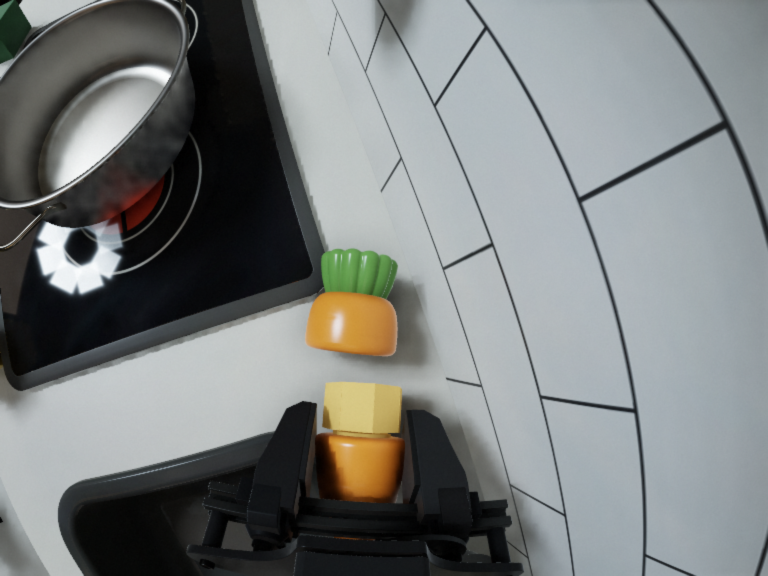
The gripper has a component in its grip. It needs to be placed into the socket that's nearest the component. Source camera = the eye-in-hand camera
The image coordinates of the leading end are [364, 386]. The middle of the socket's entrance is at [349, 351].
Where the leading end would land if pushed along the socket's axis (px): [368, 353]
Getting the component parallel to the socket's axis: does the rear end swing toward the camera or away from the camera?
Away
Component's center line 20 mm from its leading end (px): [361, 436]
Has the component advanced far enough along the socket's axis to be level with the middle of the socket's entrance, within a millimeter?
No
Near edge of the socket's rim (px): [348, 352]
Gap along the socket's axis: 13.2 mm
